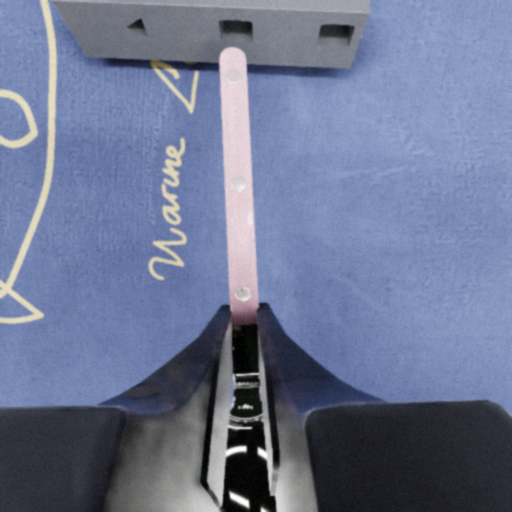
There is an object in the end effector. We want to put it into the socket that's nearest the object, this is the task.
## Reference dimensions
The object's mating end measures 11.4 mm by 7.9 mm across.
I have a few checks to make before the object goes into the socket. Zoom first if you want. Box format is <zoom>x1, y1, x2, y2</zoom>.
<zoom>150, 0, 320, 170</zoom>
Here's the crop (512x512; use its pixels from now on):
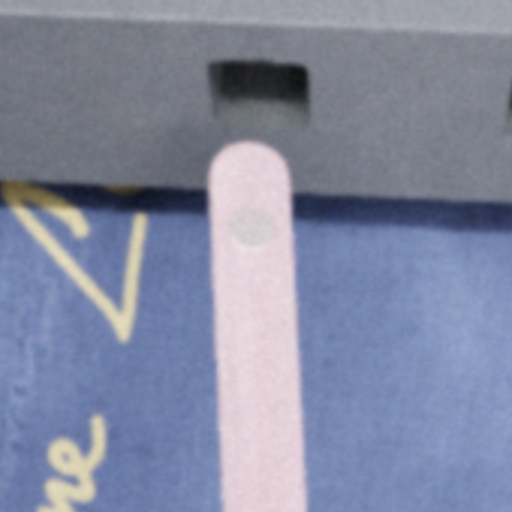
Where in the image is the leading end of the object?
[247, 157]
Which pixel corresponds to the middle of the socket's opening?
[259, 95]
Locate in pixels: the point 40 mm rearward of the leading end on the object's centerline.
[259, 429]
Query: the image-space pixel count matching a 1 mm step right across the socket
6.5
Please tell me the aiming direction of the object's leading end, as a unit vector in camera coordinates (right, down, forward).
[-0.05, -1.00, 0.06]
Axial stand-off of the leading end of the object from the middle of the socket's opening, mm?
19.4 mm
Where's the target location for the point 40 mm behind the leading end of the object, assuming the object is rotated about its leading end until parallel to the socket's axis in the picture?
[224, 407]
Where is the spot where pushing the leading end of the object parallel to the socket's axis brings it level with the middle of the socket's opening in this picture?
[257, 46]
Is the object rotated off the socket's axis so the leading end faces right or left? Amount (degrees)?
Left, 7°
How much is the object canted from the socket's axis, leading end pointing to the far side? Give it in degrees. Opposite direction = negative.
-8
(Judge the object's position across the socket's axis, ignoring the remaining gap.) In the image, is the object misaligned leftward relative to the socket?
Yes
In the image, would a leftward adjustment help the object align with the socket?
No
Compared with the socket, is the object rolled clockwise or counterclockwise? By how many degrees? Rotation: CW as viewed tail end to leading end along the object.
Clockwise, 6°
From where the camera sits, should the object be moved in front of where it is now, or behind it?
behind
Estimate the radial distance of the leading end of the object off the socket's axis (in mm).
8.4 mm
